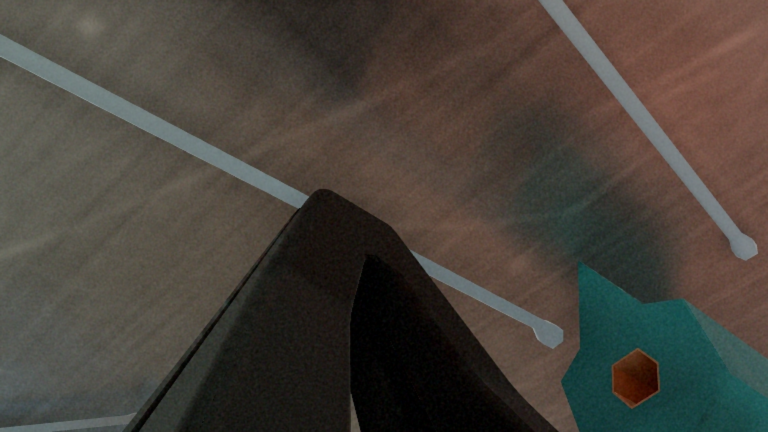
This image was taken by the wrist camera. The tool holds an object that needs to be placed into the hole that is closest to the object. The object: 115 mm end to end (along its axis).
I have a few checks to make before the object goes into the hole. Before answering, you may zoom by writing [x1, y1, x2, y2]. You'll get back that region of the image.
[420, 112, 740, 432]
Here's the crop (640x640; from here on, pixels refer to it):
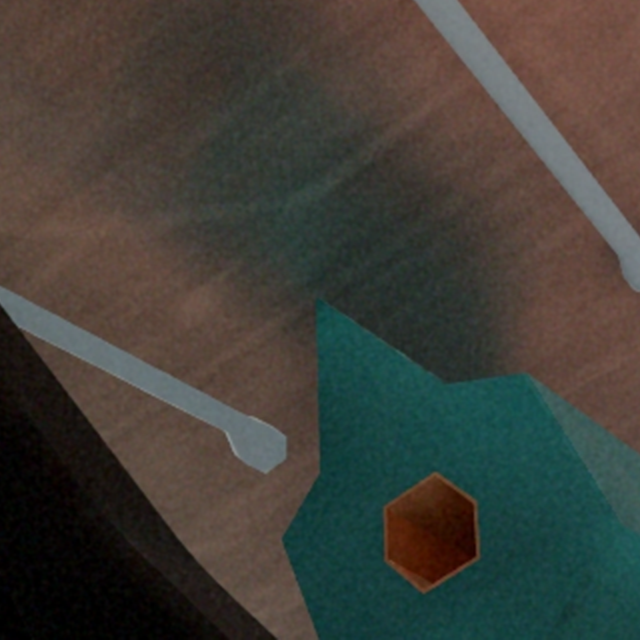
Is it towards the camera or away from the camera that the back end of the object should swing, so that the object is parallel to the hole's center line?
away
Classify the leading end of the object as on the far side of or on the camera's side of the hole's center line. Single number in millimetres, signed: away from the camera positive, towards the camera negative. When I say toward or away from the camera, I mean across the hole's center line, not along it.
+16
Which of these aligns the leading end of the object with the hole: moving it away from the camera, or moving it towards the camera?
towards
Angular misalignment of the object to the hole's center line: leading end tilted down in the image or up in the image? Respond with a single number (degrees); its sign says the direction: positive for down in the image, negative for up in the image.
-2
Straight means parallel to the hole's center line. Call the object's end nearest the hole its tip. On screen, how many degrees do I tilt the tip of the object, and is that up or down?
2°, down
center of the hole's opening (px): (429, 531)
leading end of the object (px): (276, 453)
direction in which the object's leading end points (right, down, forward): [0.75, 0.41, 0.52]
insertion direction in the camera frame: [0.76, 0.45, 0.46]
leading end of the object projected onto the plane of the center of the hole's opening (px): (299, 467)
